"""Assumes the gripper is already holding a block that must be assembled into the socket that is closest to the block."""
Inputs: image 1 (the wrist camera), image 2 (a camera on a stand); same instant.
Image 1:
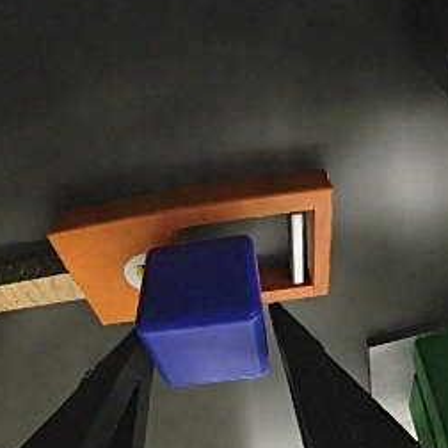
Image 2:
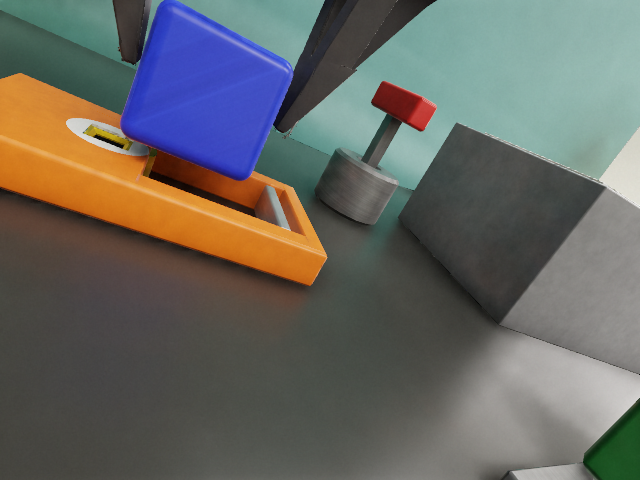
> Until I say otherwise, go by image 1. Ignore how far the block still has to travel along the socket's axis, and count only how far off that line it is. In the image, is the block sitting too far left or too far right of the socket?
Left
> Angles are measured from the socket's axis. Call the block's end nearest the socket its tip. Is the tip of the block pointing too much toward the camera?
No
